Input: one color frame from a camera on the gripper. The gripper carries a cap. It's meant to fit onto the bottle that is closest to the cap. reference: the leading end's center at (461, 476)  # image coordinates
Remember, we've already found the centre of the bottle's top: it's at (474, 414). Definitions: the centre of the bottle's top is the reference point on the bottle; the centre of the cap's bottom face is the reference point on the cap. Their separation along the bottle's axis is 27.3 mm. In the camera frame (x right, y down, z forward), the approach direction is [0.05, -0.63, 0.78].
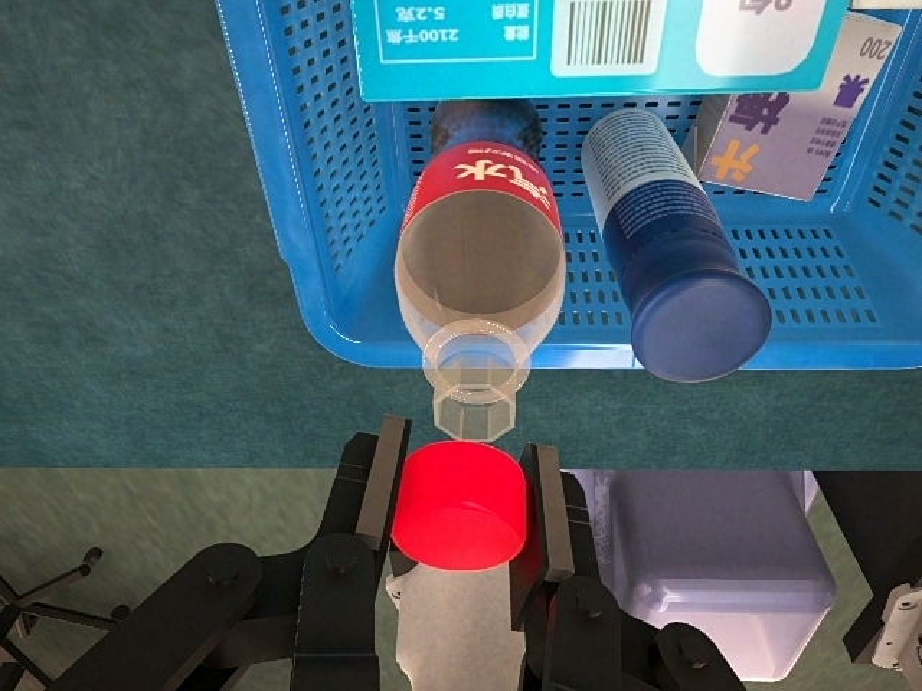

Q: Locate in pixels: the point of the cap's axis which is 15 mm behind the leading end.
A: (458, 534)
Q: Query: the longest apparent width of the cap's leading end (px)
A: 125 px
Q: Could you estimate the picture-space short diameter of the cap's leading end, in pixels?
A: 73 px
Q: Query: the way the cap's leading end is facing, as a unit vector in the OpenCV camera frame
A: [0.06, -0.68, 0.73]
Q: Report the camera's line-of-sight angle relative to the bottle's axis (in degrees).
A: 45.3°
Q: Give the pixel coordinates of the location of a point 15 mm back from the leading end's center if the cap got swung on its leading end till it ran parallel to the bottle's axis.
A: (458, 532)
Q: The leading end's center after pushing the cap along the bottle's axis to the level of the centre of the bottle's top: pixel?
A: (466, 396)
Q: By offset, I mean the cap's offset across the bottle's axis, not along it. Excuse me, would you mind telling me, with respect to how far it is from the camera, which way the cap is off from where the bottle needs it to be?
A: Too near the camera
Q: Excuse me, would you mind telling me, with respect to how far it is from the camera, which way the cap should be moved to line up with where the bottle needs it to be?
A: Farther from the camera
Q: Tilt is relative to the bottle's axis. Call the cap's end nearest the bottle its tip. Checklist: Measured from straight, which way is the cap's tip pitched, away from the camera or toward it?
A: The tip is pitched 4.1° toward the camera.
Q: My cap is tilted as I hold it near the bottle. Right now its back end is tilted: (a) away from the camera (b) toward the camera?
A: a
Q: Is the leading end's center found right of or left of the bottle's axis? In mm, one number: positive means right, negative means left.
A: -2
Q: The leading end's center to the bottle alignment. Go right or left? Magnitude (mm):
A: right, 2 mm
